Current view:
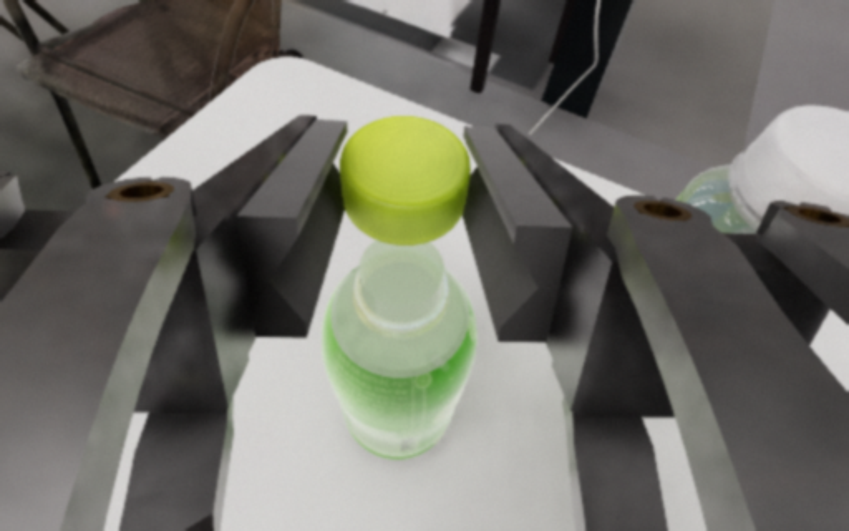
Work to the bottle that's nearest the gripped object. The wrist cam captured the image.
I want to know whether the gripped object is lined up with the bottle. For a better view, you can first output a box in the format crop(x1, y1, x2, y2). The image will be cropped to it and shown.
crop(280, 40, 550, 310)
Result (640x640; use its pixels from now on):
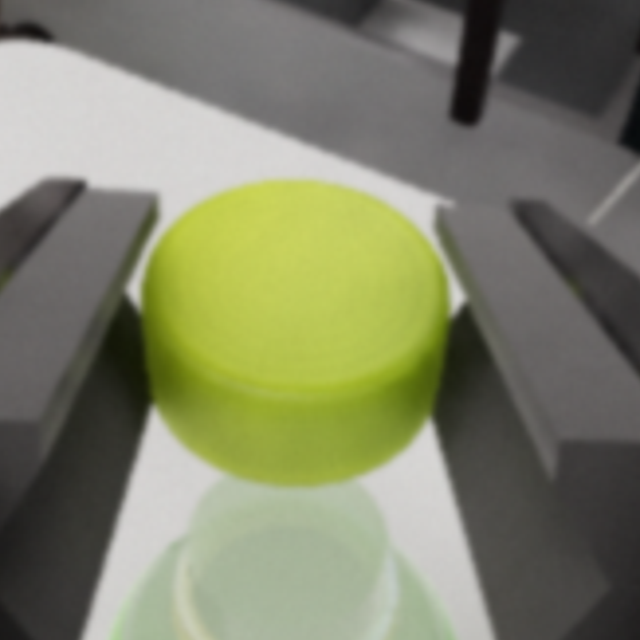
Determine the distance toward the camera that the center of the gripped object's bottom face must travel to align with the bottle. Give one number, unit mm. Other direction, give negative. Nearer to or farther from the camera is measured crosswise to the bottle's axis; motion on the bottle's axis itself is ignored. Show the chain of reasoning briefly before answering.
Bottom at [294, 367], bottle at [288, 538]
Gap along the axis ≈ 30.0 mm
Pushed straight on, it lands at [290, 519]
Its miss has a component of 19.3 px away from the camera
Scale that way ≈ 6.67 px/mm
Offset = 19.3 / 6.67 = 2.9 mm
So: 2.9
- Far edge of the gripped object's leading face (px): [297, 262]
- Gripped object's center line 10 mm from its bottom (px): [296, 300]
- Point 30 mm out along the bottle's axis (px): [292, 388]
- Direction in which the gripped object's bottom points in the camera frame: [-0.06, 0.52, 0.85]
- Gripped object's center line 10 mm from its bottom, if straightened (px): [296, 300]
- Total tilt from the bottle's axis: 0°
